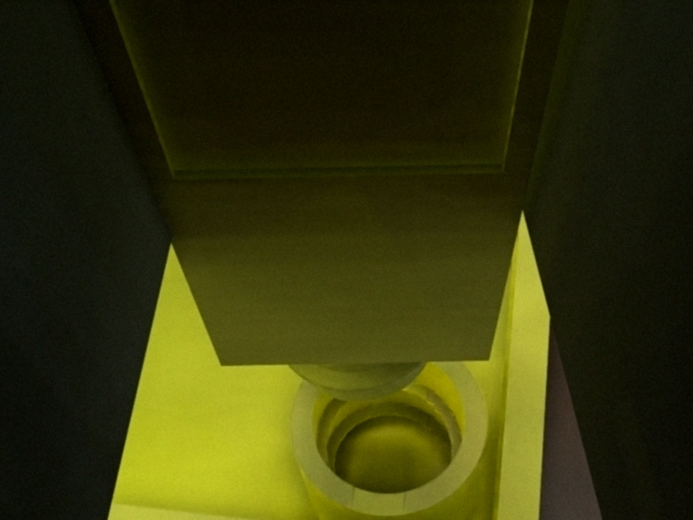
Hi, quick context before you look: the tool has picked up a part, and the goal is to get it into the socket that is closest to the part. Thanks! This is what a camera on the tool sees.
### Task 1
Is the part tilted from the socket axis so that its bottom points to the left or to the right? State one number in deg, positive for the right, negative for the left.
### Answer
-2
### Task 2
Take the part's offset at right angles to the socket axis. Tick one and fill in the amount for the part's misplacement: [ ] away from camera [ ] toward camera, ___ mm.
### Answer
Away from camera, 2.6 mm
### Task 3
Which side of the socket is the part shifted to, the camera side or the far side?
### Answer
The far side, 2.6 mm.
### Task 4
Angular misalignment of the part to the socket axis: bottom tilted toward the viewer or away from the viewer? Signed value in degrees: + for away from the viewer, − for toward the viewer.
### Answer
3
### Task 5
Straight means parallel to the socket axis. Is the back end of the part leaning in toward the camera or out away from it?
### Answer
toward
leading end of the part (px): (361, 335)
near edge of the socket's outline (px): (397, 493)
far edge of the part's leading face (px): (354, 271)
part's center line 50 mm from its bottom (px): (346, 115)
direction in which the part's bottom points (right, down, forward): [0.01, 0.43, 0.90]
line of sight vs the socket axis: 23°
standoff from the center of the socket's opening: 25.3 mm
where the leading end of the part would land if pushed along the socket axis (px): (371, 407)
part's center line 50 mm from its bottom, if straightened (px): (329, 95)
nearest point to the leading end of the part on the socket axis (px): (380, 349)
